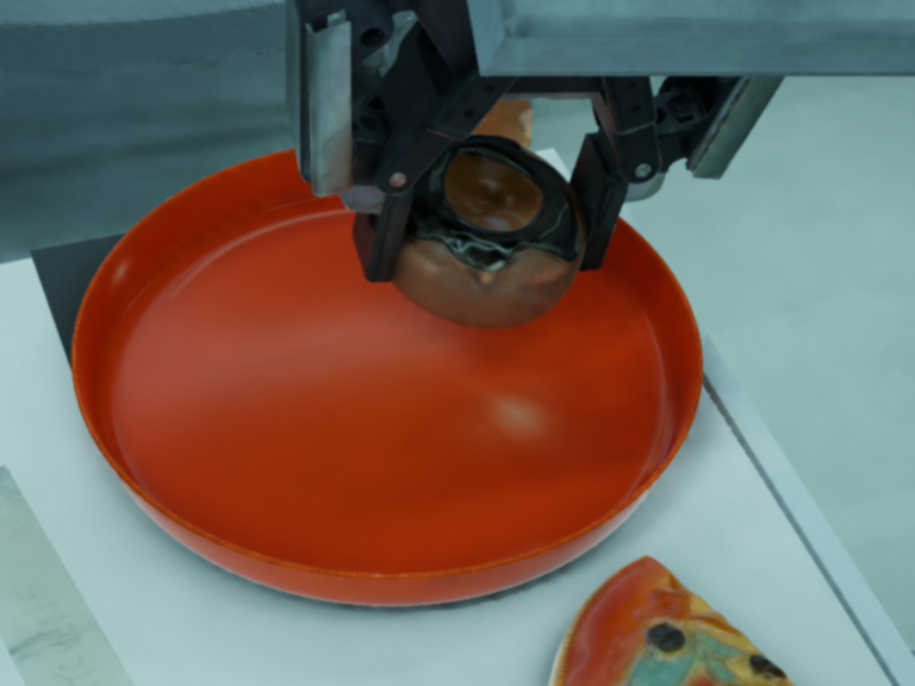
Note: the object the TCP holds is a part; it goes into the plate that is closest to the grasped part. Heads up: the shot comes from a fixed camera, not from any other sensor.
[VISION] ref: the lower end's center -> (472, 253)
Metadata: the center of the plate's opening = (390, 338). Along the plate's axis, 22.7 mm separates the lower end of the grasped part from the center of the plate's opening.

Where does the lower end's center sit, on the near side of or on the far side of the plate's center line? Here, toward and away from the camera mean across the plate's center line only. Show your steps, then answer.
Lower end at (472, 253), plate at (390, 338)
Gap along the axis ≈ 22.7 mm
Pushed straight in, it lands at (468, 309)
Its miss has a component of 32.9 px to the far side
Scale that way ≈ 2.39 px/mm
Offset = 32.9 / 2.39 = 13.8 mm
So: Far side
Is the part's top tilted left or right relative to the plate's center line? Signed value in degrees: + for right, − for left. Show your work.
Lower end at (472, 253)
20 mm back along its center line: (488, 208)
If it were straight, that would be at (476, 201)
The difference has a component of 12.8 px right
At about 3.54 px/mm, that's 12.8 / 3.54 = 3.6 mm
Its top leans asin(3.6 / 20) = 10° that way, so its lower end points left
So: 10
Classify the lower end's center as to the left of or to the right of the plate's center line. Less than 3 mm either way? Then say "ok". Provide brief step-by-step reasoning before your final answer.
Lower end at (472, 253), plate at (390, 338)
Gap along the axis ≈ 22.7 mm
Pushed straight in, it lands at (468, 309)
Its miss has a component of 77.2 px right
Scale that way ≈ 3.4 px/mm
Offset = 77.2 / 3.4 = 22.7 mm
So: Right
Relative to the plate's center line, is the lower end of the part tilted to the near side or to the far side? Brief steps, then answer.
Lower end at (472, 253)
20 mm back along its center line: (488, 208)
If it were straight, that would be at (476, 201)
The difference has a component of 4.7 px to the near side
At about 2.34 px/mm, that's 4.7 / 2.34 = 2.0 mm
Its top leans asin(2.0 / 20) = 6° that way, so its lower end points to the far side
So: Far side
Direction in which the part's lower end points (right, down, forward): [-0.23, 0.64, 0.73]
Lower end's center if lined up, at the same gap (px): (391, 282)
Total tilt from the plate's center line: 12 degrees
